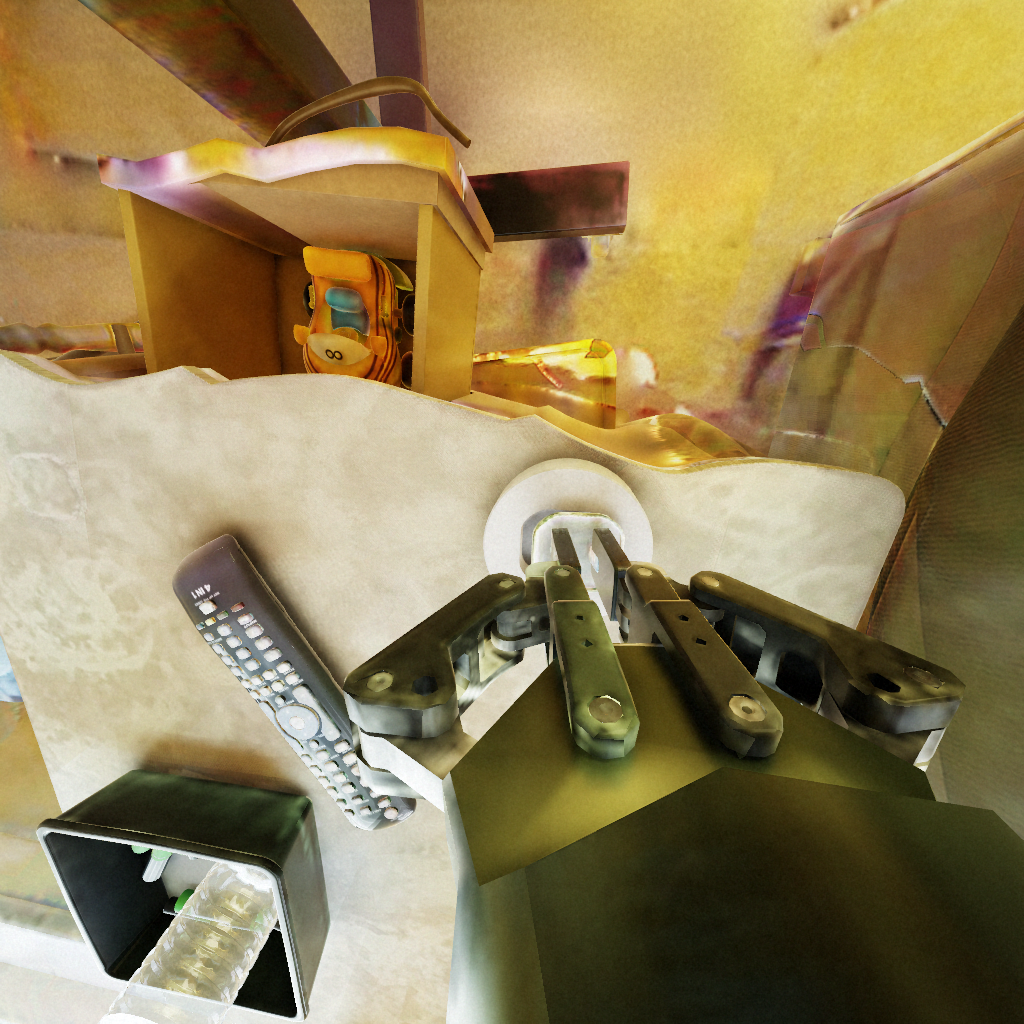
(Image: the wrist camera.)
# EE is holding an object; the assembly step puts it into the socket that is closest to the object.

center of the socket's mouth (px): (565, 550)

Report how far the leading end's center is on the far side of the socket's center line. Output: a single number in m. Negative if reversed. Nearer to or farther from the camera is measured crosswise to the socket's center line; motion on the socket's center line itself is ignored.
-0.001
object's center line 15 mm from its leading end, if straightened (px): (577, 566)
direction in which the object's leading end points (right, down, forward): [-0.01, -0.22, 0.98]
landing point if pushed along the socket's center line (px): (576, 547)

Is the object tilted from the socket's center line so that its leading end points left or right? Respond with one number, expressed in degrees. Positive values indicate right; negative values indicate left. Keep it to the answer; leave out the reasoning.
-8

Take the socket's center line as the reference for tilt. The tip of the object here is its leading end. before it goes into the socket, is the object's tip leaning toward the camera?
no
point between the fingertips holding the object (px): (578, 549)
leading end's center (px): (576, 551)
